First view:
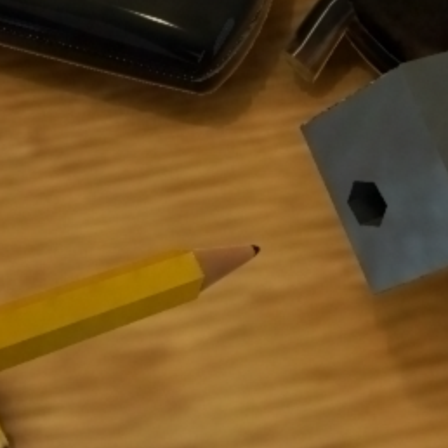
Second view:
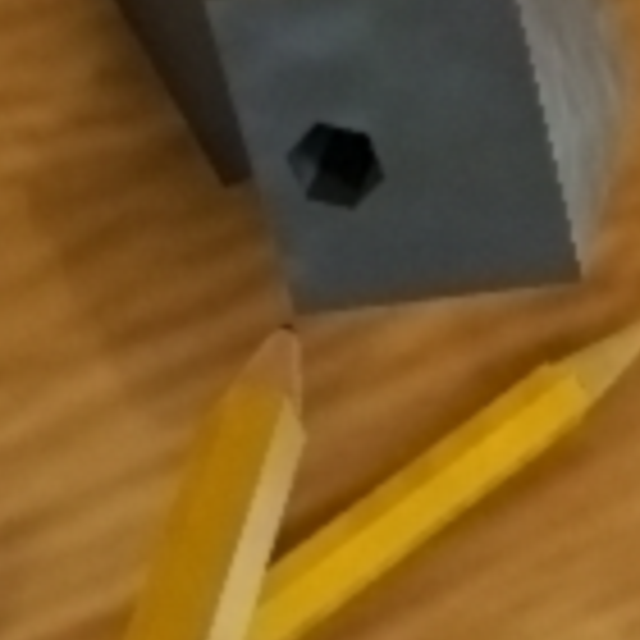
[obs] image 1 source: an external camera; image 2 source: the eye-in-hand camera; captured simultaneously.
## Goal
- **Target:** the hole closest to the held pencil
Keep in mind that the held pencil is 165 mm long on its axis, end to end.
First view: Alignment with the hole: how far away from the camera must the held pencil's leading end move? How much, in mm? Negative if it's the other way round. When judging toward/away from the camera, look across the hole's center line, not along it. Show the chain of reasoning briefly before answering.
The first view: leading end at (258, 248), hole at (366, 203)
The second view: leading end at (287, 329), hole at (335, 166)
Let g be the gap along the axis, d the offset away from the first view's camera, and s the offset downward in the first view
s ≈ 0.6 mm
In the first view it looks 17.2 mm out along the axis: 0.7 g + 0.71 d = 17.2
In the second view it looks 1.5 mm across the axis (right is positive): -0.86 d + 0.51 s = 1.5
Solving: g = 26.0 mm, d = -1.4 mm
So: 1.4
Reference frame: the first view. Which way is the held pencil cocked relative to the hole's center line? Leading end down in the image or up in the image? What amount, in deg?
Down, 1°
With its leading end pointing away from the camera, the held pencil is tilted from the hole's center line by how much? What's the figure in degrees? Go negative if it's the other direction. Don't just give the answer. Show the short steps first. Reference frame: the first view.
Leading end at (258, 248)
30 mm back along its center line: (95, 304)
If it were straight, that would be at (91, 311)
The difference has a component of 6.1 px closer to the camera
At about 3.95 px/mm, that's 6.1 / 3.95 = 1.5 mm
Its back end leans asin(1.5 / 30) = 3° that way, so its leading end points farther from the camera
So: 3
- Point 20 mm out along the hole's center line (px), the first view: (279, 236)
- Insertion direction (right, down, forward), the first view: [0.75, -0.21, 0.63]
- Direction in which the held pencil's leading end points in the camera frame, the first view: [0.73, -0.17, 0.67]
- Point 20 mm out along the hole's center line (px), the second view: (285, 285)
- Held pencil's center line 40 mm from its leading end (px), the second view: (189, 623)
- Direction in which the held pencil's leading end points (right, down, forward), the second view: [0.19, -0.54, 0.82]
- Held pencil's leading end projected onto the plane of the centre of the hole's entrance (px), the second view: (352, 171)
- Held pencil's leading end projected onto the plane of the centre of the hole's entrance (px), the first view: (373, 205)
